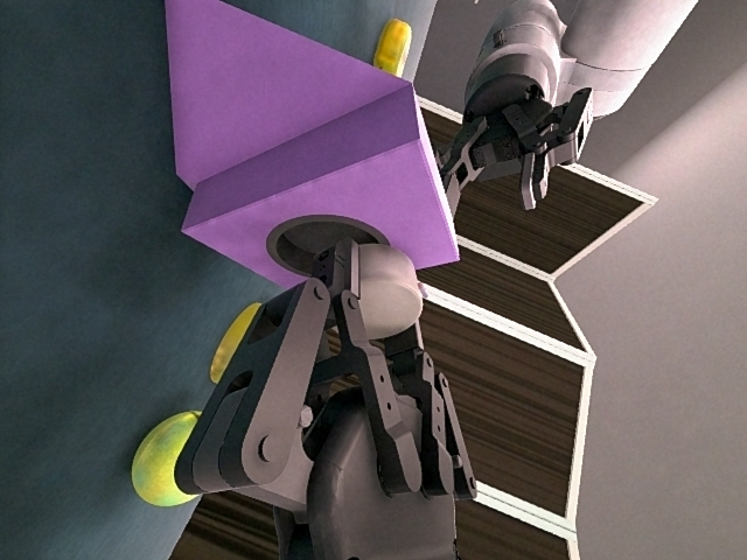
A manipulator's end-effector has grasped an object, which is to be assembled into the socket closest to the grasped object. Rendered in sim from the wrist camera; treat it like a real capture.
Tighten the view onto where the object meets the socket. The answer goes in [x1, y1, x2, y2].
[180, 110, 490, 420]
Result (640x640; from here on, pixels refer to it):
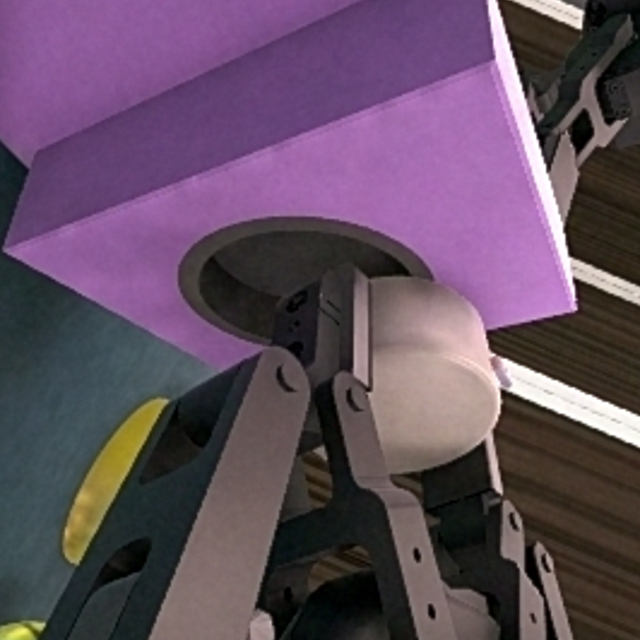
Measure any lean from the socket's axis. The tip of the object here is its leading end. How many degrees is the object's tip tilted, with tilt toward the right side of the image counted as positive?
-2°
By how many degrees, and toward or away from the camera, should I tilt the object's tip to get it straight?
17 degrees, toward the camera.
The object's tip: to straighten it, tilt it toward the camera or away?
Toward, by 17°.
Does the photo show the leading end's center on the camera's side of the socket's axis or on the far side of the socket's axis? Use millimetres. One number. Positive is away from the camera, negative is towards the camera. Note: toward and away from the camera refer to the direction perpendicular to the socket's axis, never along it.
+13.9
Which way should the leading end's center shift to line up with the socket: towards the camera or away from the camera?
Towards
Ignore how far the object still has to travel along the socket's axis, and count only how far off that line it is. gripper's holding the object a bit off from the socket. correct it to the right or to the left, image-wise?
to the left
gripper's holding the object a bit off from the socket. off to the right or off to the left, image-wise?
to the right
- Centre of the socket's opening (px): (310, 297)
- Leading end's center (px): (391, 347)
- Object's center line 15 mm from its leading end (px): (395, 387)
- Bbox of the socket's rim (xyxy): [198, 230, 417, 345]
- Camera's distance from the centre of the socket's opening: 15.9 cm
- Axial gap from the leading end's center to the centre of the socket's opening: 8.0 mm
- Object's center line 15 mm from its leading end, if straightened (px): (392, 395)
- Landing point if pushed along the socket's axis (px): (391, 323)
